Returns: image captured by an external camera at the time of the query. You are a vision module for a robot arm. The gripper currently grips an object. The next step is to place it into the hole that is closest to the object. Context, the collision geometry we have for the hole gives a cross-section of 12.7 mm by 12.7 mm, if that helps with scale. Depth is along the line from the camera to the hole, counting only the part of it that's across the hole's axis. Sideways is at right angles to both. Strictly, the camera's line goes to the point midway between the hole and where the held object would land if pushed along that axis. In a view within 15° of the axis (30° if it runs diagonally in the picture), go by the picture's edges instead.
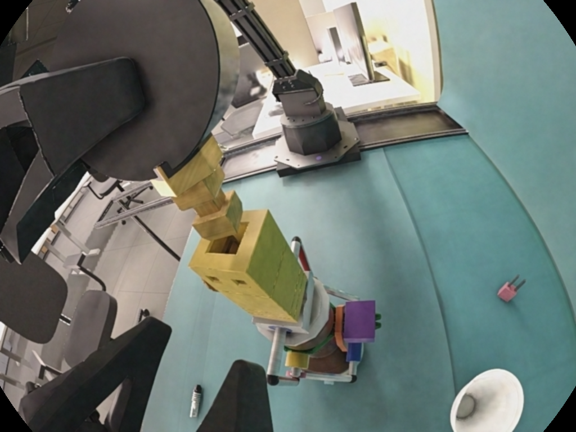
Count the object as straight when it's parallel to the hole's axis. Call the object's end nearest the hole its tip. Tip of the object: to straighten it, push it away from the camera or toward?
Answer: Away
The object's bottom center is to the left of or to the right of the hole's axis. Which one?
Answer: right
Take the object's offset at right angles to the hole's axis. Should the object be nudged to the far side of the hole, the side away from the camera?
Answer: Yes
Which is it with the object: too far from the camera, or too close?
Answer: Too close to the camera, 6.7 mm.
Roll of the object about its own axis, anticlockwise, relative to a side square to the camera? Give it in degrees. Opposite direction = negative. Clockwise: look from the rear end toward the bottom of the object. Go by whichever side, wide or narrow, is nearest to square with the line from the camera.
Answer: -34
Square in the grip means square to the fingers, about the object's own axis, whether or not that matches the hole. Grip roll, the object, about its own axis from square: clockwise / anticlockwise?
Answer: anticlockwise
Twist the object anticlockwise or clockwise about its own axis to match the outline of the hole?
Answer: clockwise
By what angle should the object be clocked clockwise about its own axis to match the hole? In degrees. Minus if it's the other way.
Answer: 15
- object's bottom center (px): [226, 226]
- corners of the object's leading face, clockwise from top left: [216, 219], [244, 210], [239, 234], [208, 243]
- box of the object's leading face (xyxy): [208, 210, 244, 243]
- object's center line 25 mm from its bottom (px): [182, 159]
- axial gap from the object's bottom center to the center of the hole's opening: 9.1 mm
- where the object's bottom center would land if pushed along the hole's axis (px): [240, 243]
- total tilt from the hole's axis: 7°
